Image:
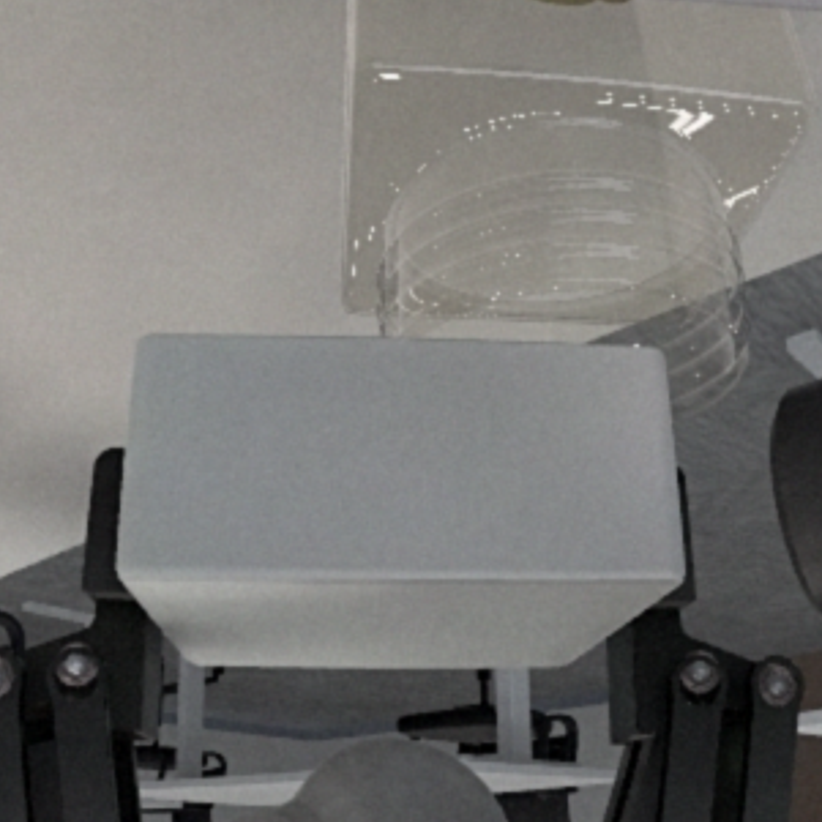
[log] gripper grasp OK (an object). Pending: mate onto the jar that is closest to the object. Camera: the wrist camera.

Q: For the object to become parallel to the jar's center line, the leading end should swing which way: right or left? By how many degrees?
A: 0°
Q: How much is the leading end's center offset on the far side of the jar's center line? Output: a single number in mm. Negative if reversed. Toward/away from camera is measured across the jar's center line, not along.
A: +6.6
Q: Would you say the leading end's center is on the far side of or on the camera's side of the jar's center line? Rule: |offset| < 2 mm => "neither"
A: Far side
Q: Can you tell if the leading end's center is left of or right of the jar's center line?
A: Left
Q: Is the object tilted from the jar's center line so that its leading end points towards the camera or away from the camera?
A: Towards
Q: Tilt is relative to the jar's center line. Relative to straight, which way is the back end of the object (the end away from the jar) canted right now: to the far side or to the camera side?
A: Far side
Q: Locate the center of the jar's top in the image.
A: [568, 378]
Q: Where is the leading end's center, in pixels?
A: [389, 435]
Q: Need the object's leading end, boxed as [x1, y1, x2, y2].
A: [131, 332, 669, 505]
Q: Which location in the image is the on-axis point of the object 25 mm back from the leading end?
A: [390, 627]
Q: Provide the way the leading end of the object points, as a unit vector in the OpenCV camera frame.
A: [-0.01, -0.95, 0.32]
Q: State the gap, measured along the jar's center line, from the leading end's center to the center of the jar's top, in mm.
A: 4.0 mm
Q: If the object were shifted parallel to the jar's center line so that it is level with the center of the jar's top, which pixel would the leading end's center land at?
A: [389, 407]
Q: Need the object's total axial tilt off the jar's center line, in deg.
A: 2°
